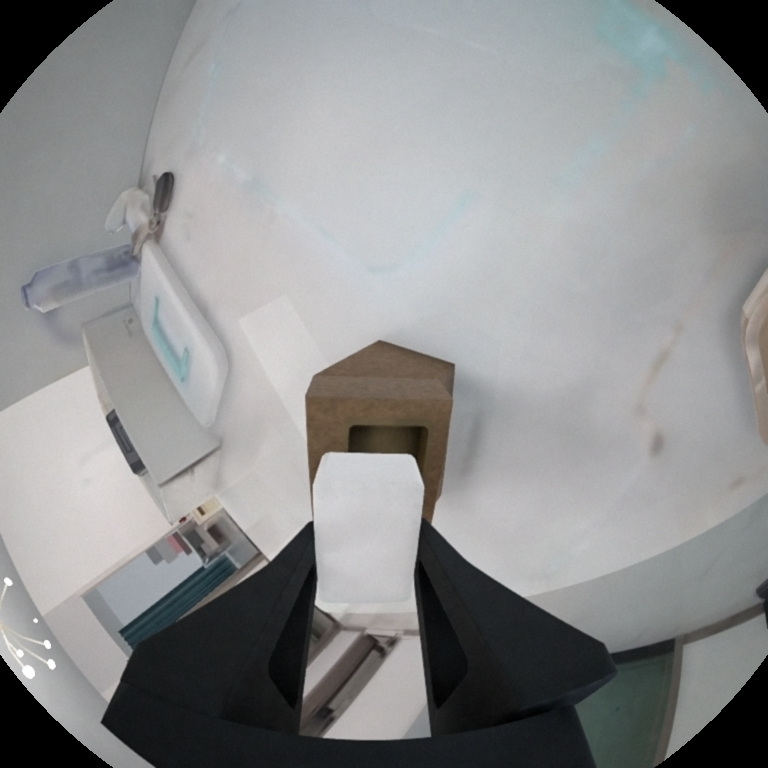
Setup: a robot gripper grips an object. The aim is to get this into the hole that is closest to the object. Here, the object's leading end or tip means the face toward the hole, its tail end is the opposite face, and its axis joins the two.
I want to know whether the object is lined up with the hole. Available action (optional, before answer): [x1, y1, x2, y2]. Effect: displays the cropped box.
[230, 320, 530, 620]
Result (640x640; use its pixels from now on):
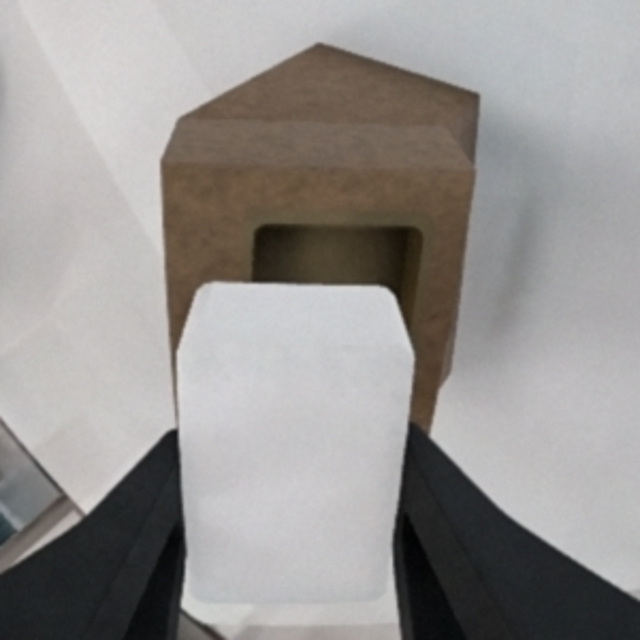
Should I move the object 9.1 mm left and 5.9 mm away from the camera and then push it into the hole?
Not yet. That move goes the wrong way. Swing the object's tail end 9 degrees away from the camera, pivoting on its leading end. Move the object 9.1 mm right and 5.9 mm away from the camera. Then slide it straight in.
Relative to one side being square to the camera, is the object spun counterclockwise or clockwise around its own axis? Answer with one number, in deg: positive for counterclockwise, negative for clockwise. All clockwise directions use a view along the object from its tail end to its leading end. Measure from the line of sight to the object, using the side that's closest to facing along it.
-1
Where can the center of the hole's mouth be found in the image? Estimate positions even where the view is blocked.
(328, 337)
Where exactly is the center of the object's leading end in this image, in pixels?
(288, 417)
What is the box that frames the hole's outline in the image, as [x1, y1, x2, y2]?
[246, 222, 425, 427]
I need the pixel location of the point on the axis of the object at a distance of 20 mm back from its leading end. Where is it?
(288, 487)
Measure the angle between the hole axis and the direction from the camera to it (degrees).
37 degrees
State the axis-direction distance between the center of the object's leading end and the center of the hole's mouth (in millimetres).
31.4 mm
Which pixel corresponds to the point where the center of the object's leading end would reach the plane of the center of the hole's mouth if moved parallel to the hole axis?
(285, 319)
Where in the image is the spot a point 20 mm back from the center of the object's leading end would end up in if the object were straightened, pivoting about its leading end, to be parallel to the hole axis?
(292, 501)
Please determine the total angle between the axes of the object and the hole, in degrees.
9 degrees
